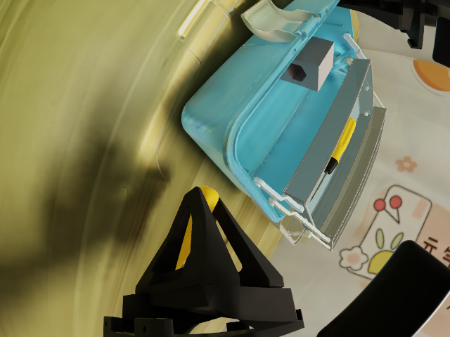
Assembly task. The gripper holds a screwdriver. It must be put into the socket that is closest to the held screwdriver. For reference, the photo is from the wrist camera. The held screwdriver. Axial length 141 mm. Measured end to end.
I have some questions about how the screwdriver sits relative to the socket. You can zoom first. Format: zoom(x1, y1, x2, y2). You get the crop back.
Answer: zoom(90, 10, 360, 280)
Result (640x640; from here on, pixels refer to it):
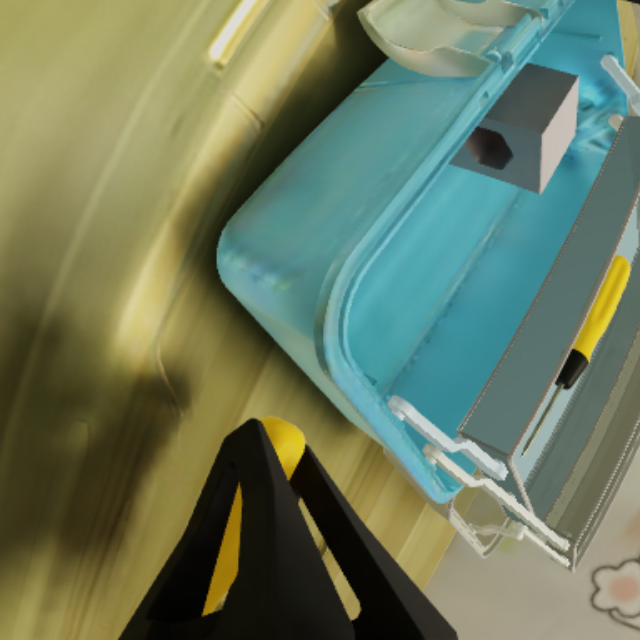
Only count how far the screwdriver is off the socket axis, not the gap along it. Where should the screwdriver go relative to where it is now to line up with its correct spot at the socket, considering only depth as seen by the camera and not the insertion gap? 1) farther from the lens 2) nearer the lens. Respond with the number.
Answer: 1
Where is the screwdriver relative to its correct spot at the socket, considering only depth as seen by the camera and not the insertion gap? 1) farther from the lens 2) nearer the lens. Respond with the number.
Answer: 2
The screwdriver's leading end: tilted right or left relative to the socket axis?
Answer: left
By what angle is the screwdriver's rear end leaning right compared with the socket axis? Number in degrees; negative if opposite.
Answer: 8
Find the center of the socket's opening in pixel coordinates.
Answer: (488, 148)
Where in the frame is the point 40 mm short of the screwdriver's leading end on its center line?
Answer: (228, 535)
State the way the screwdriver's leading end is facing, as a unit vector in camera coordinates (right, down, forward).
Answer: [0.46, -0.88, 0.13]
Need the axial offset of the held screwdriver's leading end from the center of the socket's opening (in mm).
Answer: 138.7 mm
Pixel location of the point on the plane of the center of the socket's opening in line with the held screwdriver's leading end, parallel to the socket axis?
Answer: (495, 135)
